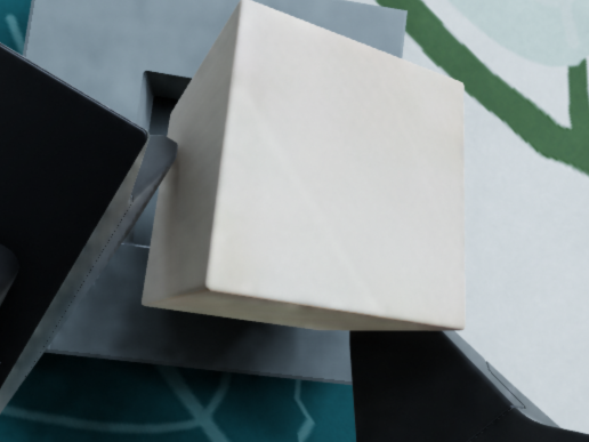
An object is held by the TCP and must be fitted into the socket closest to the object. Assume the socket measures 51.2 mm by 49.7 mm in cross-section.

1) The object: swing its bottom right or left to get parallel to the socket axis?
Right
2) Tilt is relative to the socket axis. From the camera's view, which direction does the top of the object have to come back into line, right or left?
Left
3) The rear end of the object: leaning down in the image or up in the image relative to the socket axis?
Up
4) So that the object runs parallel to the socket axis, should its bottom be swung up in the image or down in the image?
Up
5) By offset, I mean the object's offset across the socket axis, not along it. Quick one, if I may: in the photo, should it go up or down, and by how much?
Up, 16.4 mm
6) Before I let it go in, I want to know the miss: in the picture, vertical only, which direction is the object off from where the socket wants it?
Down
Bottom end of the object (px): (247, 223)
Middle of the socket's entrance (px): (217, 169)
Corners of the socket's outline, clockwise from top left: (143, 70), (312, 96), (291, 267), (118, 246)
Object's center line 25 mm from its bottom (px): (289, 203)
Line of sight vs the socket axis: 9°
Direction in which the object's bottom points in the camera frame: [-0.39, 0.19, 0.90]
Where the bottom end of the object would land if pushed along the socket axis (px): (244, 225)
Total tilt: 20°
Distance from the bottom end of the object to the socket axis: 18.1 mm
